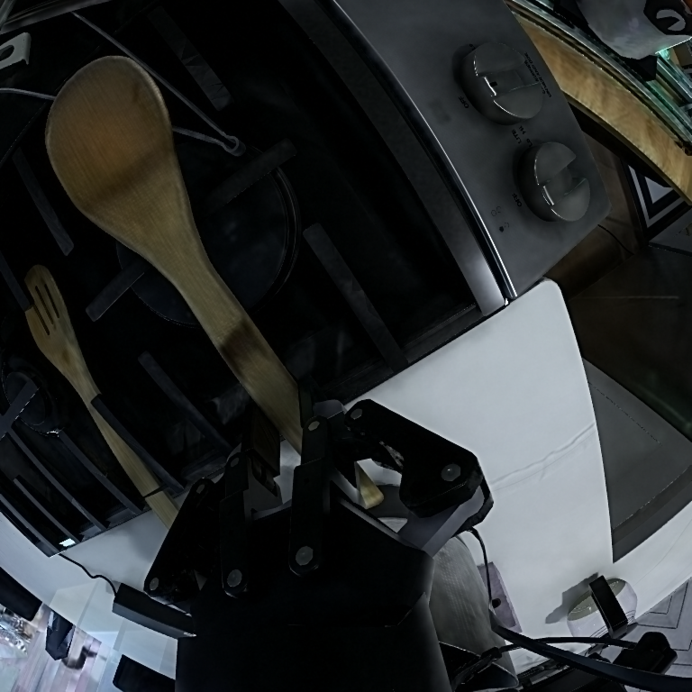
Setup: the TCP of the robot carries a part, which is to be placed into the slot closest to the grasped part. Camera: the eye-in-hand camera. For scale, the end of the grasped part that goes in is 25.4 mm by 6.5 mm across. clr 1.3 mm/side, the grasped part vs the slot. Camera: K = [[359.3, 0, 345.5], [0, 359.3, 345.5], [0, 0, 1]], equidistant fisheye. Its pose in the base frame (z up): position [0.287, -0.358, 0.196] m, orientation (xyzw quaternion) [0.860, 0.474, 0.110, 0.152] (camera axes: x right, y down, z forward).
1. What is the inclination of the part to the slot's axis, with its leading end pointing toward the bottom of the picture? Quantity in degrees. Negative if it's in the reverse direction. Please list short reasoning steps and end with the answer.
Leading end at x=367, y=504
50 mm back along its center line: x=330, y=460
If it were straight, that would be at x=326, y=457
The difference has a component of 4.3 px toward the bottom of the picture
At about 1.11 px/mm, that's 4.3 / 1.11 = 3.9 mm
Its rear end leans asin(3.9 / 50) = 4° that way, so its leading end points toward the top of the picture
So: -4
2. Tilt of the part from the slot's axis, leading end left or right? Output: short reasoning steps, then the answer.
Leading end at x=367, y=504
50 mm back along its center line: x=330, y=460
If it were straight, that would be at x=326, y=457
The difference has a component of 4.9 px right
At about 1.57 px/mm, that's 4.9 / 1.57 = 3.1 mm
Its rear end leans asin(3.1 / 50) = 4° that way, so its leading end points left
So: Left
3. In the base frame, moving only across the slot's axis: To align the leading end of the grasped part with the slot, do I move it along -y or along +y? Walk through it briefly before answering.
Move right ≈ 19.4 mm, along [0.00, 1.00, 0.05]
Move toward the bottom of the picture ≈ 11.5 mm, along [0.00, -0.05, 1.00]
y: 19.4 × 1.0 + 11.5 × -0.05 = 18.8 mm
So: +y
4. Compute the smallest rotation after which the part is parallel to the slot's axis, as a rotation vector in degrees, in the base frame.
[0, -5, 3]
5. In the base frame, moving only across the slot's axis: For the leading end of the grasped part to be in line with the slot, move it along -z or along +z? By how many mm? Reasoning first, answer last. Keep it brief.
Move right ≈ 19.4 mm, along [0.00, 1.00, 0.05]
Move toward the bottom of the picture ≈ 11.5 mm, along [0.00, -0.05, 1.00]
z: 19.4 × 0.05 + 11.5 × 1.0 = 12.5 mm
So: +z, 12.5 mm
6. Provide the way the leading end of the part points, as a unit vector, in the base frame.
[0.99, -0.06, -0.08]
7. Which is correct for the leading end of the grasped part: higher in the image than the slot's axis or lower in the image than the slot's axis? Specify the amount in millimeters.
Higher, 11.5 mm
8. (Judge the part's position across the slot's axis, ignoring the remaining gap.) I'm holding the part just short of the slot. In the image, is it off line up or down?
up
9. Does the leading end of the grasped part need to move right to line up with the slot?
Yes
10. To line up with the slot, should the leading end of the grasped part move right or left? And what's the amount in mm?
Right, 19.4 mm
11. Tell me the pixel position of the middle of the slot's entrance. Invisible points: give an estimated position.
x=485, y=607
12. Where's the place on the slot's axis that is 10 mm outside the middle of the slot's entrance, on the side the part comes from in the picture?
x=483, y=604
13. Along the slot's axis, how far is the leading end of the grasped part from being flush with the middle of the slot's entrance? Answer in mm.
Hard to tell from this far: probably 197 to 239 mm. A closer look would settle it.
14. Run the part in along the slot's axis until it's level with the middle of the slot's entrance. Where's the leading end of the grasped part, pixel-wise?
x=466, y=604
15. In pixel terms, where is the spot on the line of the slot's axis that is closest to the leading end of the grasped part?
x=395, y=507
